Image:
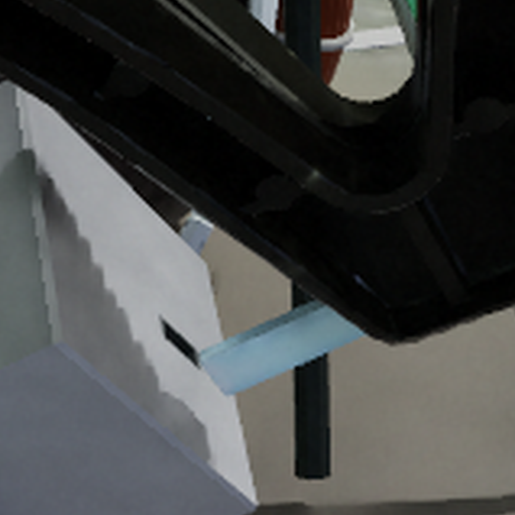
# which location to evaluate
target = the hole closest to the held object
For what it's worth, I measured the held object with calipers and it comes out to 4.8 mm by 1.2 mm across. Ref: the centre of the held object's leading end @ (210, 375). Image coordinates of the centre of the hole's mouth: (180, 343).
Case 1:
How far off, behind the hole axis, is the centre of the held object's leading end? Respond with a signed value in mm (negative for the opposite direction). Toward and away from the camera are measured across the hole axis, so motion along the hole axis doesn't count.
-4
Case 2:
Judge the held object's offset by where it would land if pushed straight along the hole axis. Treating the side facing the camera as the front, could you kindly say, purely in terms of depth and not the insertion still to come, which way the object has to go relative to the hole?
Toward the back
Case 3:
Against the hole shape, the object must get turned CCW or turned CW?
CCW
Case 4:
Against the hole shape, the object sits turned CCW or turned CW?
CW
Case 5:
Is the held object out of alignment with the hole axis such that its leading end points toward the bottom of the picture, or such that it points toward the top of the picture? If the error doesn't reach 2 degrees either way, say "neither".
neither
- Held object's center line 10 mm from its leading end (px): (324, 325)
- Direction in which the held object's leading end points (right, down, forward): [-0.84, 0.40, 0.36]
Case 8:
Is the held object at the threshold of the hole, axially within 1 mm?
No
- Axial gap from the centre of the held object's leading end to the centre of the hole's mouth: 3 mm
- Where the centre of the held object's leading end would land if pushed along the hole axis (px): (181, 388)
